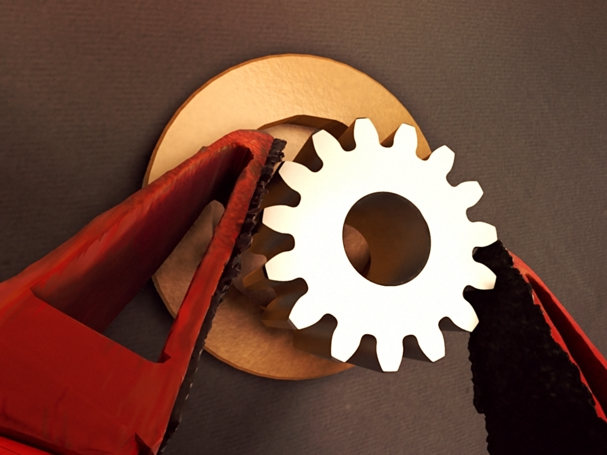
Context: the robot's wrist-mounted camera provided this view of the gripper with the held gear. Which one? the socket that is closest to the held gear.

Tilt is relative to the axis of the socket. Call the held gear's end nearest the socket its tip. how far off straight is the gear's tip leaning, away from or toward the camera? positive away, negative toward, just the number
+8°

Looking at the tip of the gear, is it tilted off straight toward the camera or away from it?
Away

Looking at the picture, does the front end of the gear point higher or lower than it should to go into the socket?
lower

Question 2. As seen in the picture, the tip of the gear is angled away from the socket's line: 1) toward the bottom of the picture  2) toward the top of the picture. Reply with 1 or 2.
1

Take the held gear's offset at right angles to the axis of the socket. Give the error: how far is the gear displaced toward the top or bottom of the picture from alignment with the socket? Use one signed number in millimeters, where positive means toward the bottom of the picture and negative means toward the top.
+8.5 mm

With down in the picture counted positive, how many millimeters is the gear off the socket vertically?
8.5 mm

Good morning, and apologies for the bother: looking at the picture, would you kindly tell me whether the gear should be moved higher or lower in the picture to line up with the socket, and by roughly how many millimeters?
Higher, by 8.5 mm

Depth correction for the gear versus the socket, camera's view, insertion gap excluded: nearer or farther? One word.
nearer
